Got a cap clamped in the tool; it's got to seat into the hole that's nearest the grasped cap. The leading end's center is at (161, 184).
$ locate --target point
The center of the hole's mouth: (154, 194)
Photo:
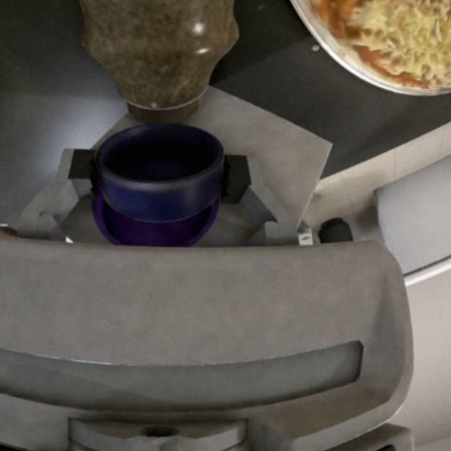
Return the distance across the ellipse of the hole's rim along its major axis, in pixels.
117 px
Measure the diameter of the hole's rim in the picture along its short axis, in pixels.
102 px
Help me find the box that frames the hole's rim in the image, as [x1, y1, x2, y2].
[96, 148, 213, 250]
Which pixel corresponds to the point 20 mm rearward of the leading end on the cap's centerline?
(159, 147)
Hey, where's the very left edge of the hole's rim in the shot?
(96, 203)
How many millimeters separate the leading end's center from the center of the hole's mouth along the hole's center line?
11.2 mm
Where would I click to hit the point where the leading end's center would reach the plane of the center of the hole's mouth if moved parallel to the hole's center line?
(163, 195)
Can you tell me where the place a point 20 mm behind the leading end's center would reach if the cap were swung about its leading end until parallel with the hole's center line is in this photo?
(158, 160)
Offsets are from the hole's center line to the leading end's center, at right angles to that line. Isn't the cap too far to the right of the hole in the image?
Yes
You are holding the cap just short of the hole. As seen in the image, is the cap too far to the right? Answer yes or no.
Yes
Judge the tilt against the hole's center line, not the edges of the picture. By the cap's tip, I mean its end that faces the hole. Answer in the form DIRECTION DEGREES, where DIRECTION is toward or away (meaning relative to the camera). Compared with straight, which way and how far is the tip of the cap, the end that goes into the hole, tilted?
toward 24
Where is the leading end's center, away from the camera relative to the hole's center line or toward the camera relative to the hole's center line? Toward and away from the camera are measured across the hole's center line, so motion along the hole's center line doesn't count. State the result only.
toward
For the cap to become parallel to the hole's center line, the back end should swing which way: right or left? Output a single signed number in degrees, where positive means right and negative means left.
-5
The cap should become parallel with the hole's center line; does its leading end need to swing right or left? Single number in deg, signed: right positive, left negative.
5
